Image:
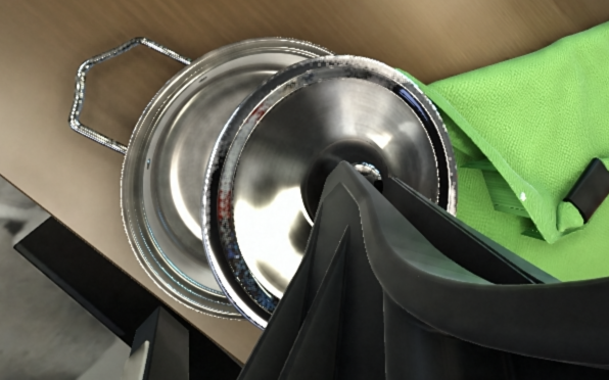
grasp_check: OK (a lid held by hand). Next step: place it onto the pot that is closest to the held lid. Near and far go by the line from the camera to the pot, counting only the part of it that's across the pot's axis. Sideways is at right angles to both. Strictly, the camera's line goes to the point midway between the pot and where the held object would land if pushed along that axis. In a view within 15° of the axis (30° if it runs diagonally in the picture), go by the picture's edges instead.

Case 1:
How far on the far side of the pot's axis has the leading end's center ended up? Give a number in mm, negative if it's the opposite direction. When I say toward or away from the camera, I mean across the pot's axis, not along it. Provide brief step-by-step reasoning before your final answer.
Leading end at [347, 185], pot at [281, 165]
Gap along the axis ≈ 10.2 mm
Pushed straight on, it lands at [338, 182]
Its miss has a component of 59.3 px to the far side
Scale that way ≈ 2.5 px/mm
Offset = 59.3 / 2.5 = 23.7 mm
Answer: 23.7

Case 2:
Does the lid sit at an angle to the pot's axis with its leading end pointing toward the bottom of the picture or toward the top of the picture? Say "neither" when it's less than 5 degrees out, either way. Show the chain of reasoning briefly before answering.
Leading end at [347, 185]
10 mm back along its center line: [358, 188]
If it were straight, that would be at [358, 188]
The difference has a component of 0.2 px toward the bottom of the picture
At about 3.08 px/mm, that's 0.2 / 3.08 = 0.1 mm
Its rear end leans asin(0.1 / 10) = 1° that way, so its leading end points toward the top of the picture
Answer: neither
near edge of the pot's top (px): [134, 127]
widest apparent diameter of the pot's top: 294 px
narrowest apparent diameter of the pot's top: 265 px
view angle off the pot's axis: 13 degrees
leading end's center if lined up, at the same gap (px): [287, 166]
